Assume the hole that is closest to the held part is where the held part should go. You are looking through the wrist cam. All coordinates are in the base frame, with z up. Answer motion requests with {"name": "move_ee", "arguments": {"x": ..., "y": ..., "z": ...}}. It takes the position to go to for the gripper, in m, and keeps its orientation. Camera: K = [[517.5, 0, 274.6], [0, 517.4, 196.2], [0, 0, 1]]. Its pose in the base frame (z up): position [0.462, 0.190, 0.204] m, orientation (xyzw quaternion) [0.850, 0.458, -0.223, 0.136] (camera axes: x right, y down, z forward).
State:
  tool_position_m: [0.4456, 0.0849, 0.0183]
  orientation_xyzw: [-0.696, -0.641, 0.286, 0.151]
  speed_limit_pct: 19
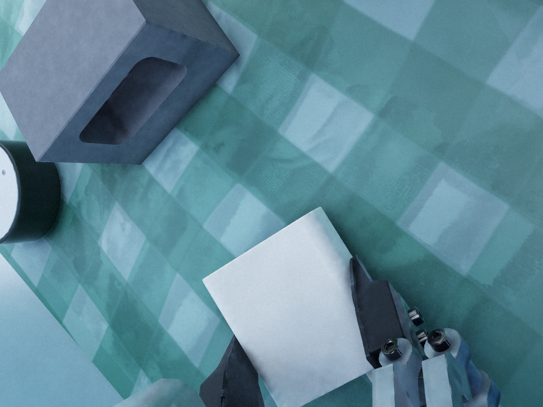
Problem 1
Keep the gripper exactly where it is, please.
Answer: {"name": "move_ee", "arguments": {"x": 0.4456, "y": 0.0849, "z": 0.0183}}

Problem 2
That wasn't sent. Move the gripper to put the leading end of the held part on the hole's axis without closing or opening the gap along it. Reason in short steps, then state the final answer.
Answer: Now at [0.4456, 0.0849, 0.0183]
Move by [0.0009, -0.0131, 0.0075]
x: 0.4456 + 0.0009 = 0.4465
y: 0.0849 - 0.0131 = 0.0718
z: 0.0183 + 0.0075 = 0.0258
Answer: {"name": "move_ee", "arguments": {"x": 0.4465, "y": 0.0718, "z": 0.0258}}

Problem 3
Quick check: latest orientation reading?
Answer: [-0.696, -0.641, 0.286, 0.151]
